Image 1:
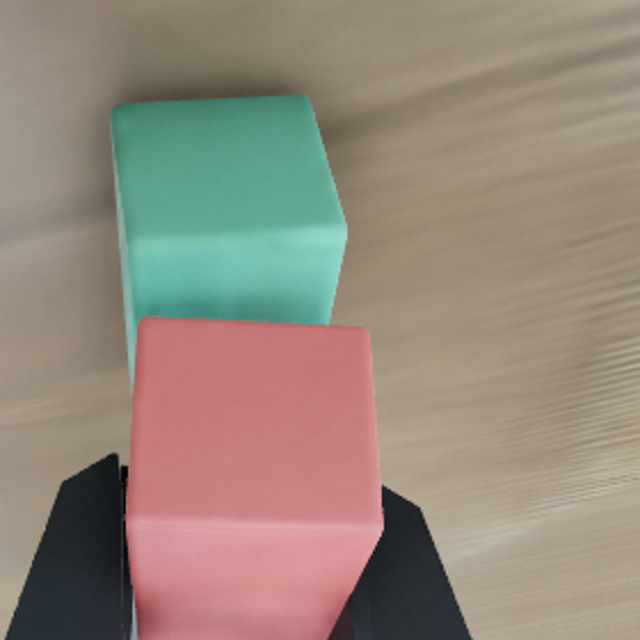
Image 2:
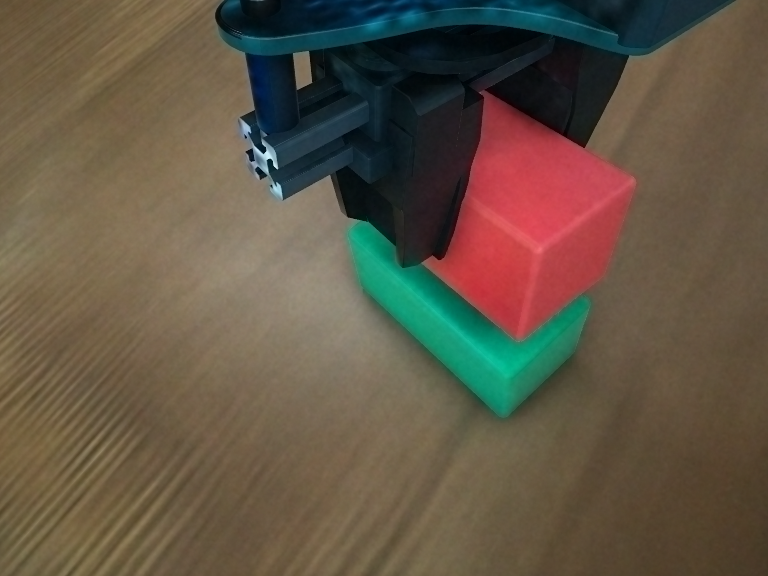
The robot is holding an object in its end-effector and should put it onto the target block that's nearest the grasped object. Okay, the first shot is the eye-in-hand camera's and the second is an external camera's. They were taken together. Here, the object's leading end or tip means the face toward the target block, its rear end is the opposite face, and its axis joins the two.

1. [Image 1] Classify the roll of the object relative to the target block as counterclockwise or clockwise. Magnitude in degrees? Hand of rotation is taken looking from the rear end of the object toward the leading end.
Clockwise, 0.8 degrees
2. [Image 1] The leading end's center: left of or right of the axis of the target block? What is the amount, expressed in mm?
Left, 0.7 mm
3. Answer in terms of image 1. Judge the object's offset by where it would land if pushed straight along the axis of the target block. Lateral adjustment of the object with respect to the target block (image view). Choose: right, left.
Right
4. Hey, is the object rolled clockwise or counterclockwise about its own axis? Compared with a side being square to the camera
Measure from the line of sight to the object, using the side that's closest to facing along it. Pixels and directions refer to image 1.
Clockwise
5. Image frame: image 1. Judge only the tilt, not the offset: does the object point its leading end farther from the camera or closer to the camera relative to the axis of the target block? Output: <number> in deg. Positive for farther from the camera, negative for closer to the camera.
-2.3
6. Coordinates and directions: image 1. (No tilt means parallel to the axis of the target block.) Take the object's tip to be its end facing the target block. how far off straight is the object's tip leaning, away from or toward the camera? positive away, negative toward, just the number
-2.3°
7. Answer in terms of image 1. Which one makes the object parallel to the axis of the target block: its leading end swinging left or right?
Left
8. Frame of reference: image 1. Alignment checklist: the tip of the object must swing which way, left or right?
left
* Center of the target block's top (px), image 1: (230, 383)
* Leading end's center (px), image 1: (237, 443)
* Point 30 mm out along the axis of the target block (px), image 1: (261, 545)
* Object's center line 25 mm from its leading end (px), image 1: (236, 592)
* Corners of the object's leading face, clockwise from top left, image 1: (137, 310), (371, 322), (303, 531), (146, 525)
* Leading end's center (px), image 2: (465, 235)
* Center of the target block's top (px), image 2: (462, 263)
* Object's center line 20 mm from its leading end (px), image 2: (471, 172)
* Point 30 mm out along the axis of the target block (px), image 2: (461, 189)
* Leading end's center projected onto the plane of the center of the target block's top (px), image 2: (465, 262)
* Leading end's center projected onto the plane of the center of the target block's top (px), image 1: (226, 382)
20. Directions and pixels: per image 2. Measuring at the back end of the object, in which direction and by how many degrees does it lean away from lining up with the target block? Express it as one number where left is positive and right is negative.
-3.5°
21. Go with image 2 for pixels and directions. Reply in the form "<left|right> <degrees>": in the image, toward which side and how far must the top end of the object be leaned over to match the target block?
left 3.5
